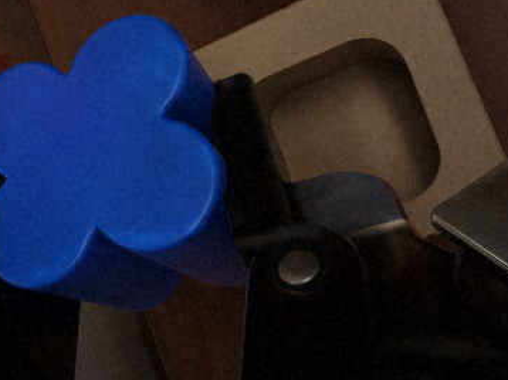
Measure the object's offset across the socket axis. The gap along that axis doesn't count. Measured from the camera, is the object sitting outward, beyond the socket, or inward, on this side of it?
Outward
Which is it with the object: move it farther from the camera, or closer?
Move it closer to the camera, 20 mm.
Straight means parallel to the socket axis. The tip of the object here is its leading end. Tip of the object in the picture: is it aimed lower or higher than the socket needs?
lower
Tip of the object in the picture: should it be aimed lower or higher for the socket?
higher
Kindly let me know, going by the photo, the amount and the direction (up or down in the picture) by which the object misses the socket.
Down, 19 mm
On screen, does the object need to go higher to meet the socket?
Yes
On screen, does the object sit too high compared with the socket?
No
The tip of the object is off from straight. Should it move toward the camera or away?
toward
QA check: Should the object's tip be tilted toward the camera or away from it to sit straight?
The tip should be tilted 4.9° toward the camera.
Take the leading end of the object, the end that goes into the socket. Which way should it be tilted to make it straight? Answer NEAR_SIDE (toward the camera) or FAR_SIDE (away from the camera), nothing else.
NEAR_SIDE
